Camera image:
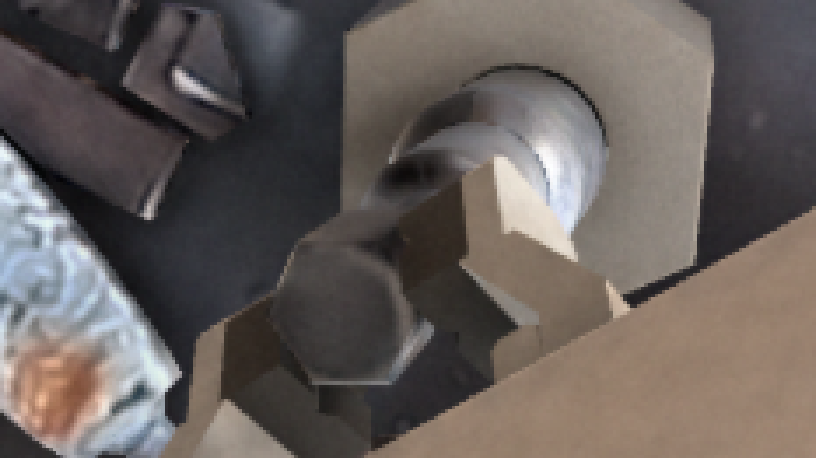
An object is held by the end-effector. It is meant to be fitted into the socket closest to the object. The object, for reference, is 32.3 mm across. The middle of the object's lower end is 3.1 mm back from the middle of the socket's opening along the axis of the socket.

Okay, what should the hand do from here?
Tilt the object's back end 7° right and 3° away from the camera, pivoting on its leading end. Then guide it straight in.
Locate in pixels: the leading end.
[520, 155]
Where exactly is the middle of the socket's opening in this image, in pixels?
[520, 150]
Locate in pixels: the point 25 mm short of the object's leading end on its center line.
[492, 179]
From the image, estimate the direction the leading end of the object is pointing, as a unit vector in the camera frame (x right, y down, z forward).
[0.22, -0.19, 0.96]
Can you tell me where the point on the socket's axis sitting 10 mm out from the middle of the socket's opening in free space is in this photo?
[514, 164]
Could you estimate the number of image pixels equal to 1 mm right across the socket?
5.3
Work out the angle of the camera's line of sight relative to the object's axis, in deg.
15
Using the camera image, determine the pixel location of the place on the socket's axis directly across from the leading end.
[518, 154]
